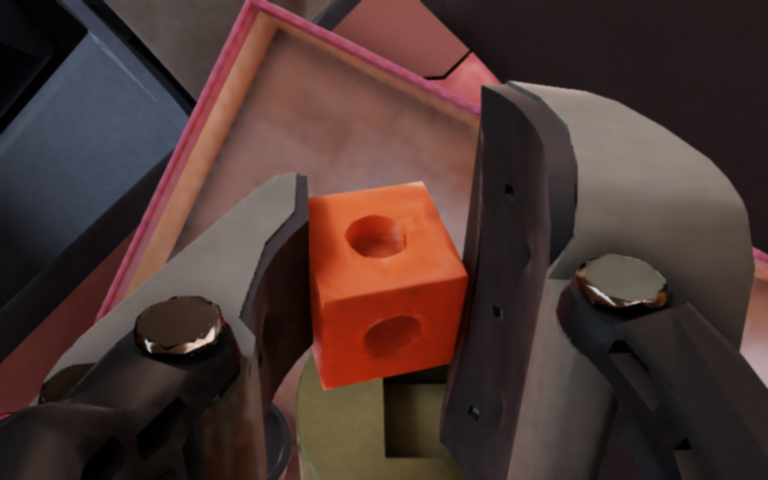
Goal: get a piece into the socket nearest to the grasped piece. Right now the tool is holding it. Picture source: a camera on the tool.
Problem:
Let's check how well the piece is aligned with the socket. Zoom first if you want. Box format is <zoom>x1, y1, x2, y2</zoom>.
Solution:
<zoom>80, 10, 550, 480</zoom>
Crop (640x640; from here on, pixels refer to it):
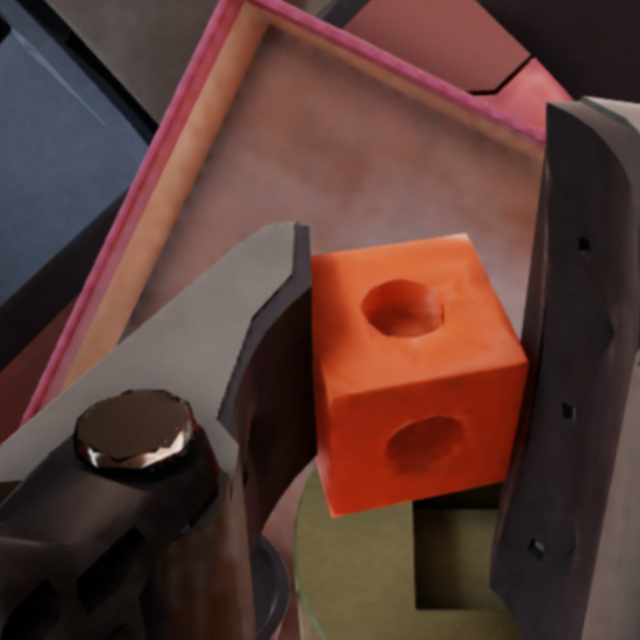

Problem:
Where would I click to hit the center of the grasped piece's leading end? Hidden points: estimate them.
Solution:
(396,430)

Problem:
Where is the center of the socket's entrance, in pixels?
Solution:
(497,532)

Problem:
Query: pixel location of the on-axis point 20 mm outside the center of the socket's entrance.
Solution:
(511,444)

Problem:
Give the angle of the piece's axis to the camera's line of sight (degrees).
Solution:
39

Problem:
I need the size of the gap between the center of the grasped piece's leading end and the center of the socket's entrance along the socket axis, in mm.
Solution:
30

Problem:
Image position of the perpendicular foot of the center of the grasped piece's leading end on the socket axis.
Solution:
(519,393)

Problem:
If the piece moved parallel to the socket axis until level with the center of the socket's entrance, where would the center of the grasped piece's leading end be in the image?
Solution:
(392,568)

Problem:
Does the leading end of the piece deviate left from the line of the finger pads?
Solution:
Yes

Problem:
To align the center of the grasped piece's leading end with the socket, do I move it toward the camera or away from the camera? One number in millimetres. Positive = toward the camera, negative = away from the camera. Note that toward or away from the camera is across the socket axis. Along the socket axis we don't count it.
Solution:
-8

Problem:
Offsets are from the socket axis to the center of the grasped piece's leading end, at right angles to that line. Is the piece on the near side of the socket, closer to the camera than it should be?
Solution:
Yes

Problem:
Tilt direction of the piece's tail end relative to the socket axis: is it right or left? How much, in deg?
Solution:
1° right

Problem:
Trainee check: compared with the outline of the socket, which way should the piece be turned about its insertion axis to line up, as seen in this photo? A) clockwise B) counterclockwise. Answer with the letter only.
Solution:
A

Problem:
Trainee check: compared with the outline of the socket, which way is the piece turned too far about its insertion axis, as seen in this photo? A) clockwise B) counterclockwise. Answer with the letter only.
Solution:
B

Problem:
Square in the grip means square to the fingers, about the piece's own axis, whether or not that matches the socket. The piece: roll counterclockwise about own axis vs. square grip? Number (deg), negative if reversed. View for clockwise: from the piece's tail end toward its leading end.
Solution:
15
